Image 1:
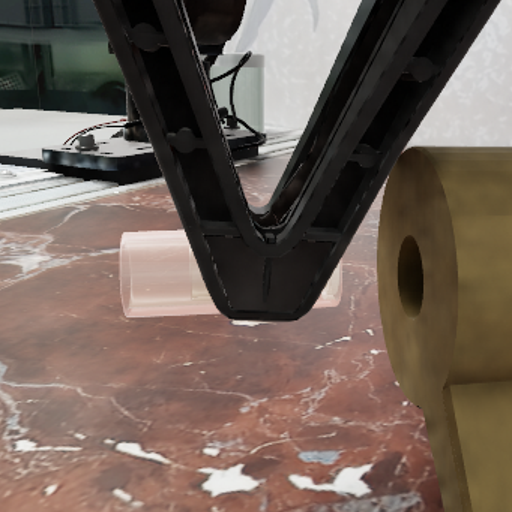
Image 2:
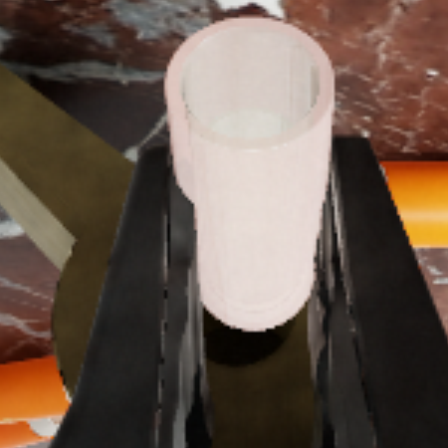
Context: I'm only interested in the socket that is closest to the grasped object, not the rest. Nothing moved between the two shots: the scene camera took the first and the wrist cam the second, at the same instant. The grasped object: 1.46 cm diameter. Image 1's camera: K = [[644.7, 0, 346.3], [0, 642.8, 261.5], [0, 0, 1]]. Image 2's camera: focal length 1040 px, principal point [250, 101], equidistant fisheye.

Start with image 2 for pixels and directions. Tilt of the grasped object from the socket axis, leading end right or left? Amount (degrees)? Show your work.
Leading end at [253, 272]
30 mm back along its center line: [250, 119]
If it were straight, that would be at [246, 121]
The difference has a component of 3.7 px right
At about 11.32 px/mm, that's 3.7 / 11.32 = 0.3 mm
Its back end leans asin(0.3 / 30) = 1° that way, so its leading end points left
Answer: left, 1°
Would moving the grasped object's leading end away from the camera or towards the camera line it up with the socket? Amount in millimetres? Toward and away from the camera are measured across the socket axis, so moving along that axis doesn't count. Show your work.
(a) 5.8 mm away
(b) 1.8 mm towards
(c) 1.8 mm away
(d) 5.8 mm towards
Image 2: leading end at [253, 272], socket at [236, 309]
Image 1: leading end at [335, 267], socket at [409, 277]
Let g be the gap along the axis, d the offset away from image 2's camera, and s the offset to the right in image 2
s ≈ 2.4 mm
In image 2 it looks 3.9 mm out along the axis: 0.42 g + 0.91 d - 0.02 s = 3.9
In image 1 it looks 13.2 mm out along the axis: 0.95 g + 0.09 d + 0.29 s = 13.2
Solving: g = 13.3 mm, d = -1.8 mm
Answer: c
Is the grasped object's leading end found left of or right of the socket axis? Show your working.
Leading end at [253, 272], socket at [236, 309]
Gap along the axis ≈ 13.3 mm
Pushed straight in, it lands at [255, 320]
Its miss has a component of 19.1 px right
Scale that way ≈ 8.05 px/mm
Offset = 19.1 / 8.05 = 2.4 mm
Answer: right
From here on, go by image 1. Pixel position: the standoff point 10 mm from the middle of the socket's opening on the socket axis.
[355, 279]
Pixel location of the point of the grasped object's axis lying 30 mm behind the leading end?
[161, 273]
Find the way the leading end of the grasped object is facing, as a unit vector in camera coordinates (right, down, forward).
[0.98, -0.03, 0.20]
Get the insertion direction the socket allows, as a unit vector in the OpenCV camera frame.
[0.98, -0.03, 0.21]
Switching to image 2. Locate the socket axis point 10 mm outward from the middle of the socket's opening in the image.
[233, 273]
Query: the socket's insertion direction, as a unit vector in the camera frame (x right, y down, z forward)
[0.02, 0.59, 0.81]
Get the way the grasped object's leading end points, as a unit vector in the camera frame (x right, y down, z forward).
[0.01, 0.59, 0.81]
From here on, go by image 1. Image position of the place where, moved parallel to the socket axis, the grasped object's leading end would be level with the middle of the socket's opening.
[406, 264]
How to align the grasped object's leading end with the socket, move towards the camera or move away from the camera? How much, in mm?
towards, 1.8 mm
